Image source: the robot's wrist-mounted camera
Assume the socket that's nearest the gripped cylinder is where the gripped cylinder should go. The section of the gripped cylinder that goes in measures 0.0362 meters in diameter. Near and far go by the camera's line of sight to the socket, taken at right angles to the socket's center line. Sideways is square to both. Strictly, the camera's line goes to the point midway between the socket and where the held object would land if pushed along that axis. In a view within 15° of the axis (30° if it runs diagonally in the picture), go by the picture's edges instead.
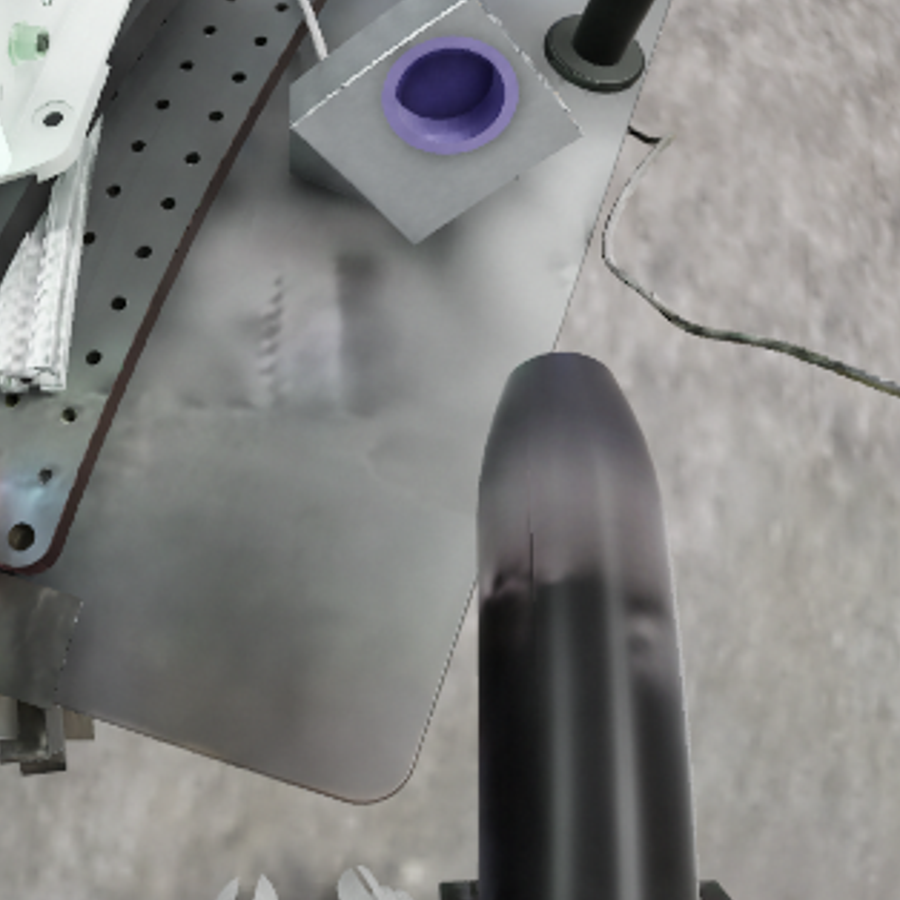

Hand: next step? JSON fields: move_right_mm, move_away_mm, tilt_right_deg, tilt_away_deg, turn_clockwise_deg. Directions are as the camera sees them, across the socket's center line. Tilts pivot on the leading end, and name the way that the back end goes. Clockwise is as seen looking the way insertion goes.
{"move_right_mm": 0.2, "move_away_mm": -12.7, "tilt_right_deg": 10, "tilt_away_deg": -8, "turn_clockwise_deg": 0}
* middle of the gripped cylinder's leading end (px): (559, 383)
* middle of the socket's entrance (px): (450, 96)
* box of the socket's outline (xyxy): [395, 47, 505, 143]
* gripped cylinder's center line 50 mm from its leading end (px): (573, 575)
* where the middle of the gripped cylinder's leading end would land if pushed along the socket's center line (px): (462, 126)
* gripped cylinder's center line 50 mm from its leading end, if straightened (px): (613, 548)
